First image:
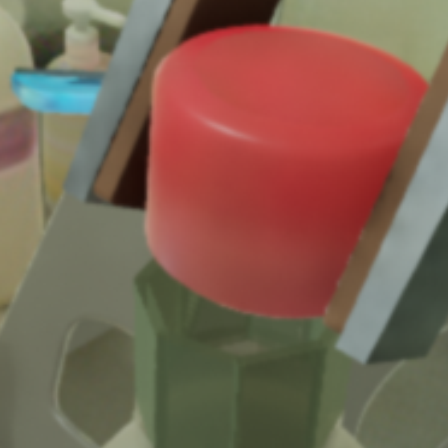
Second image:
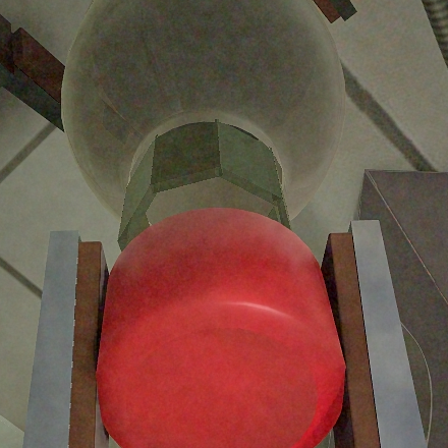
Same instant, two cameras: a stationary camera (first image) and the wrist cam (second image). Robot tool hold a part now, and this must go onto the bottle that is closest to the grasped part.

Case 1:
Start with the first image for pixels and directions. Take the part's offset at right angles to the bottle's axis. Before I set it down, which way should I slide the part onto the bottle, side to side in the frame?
Left
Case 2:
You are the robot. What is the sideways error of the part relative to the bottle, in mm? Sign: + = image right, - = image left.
+3.2 mm
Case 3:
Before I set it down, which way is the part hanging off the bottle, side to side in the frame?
Right
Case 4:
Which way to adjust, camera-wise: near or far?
Near.
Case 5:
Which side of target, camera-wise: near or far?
Far.
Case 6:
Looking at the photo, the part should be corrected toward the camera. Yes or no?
Yes
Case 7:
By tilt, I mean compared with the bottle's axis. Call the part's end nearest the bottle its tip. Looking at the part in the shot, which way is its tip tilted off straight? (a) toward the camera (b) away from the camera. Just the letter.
a
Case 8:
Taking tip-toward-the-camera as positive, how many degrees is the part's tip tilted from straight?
4 degrees
